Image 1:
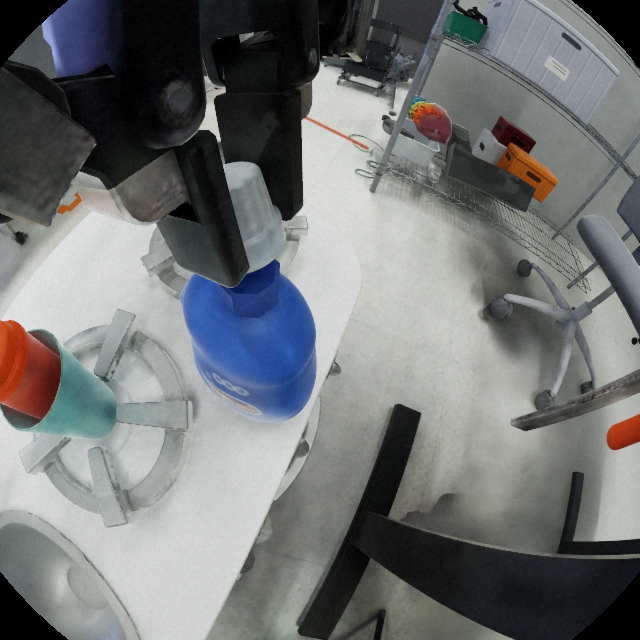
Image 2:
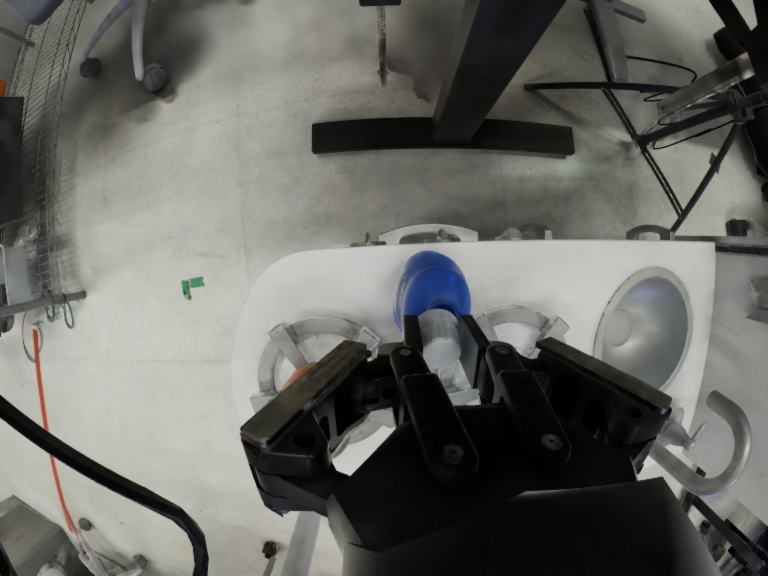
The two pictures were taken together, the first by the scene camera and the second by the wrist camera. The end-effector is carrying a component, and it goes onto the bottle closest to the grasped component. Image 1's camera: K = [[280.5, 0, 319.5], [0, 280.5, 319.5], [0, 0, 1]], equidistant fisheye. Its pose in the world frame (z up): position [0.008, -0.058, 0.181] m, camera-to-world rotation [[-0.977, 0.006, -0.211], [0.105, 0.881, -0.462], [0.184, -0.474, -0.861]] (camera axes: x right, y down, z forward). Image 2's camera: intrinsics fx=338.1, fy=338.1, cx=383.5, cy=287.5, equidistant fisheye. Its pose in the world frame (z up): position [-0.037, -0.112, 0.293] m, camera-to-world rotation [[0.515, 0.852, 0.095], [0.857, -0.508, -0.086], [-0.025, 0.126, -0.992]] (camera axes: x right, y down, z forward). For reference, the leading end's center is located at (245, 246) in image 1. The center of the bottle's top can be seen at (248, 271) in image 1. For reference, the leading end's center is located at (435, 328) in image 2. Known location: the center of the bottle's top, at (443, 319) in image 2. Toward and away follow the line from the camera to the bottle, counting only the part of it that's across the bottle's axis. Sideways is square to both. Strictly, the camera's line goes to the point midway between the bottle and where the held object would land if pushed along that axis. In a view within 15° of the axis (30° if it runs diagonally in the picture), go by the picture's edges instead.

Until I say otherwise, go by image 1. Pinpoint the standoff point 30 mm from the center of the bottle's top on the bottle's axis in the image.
(247, 185)

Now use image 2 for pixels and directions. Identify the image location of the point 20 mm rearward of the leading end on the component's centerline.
(440, 350)

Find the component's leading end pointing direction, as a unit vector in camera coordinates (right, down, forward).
[0.01, -0.41, 0.91]

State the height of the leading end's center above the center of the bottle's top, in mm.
4 mm

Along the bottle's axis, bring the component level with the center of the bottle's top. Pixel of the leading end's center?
(434, 327)

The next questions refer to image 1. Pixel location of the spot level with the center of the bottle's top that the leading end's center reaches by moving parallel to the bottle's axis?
(245, 254)

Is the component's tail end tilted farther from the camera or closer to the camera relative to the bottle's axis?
farther

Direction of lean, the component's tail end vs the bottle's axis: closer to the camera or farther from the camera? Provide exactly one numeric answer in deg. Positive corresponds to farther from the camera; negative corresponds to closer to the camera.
9

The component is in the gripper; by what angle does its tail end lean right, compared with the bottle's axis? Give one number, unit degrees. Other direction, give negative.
-14

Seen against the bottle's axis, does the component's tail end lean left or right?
left

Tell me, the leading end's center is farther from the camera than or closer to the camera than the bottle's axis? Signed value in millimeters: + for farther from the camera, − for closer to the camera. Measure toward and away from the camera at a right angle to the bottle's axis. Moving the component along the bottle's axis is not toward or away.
7

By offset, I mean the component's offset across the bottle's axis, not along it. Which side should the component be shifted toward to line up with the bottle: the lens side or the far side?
the lens side

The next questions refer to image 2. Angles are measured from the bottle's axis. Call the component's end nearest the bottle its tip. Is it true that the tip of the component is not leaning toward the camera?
No
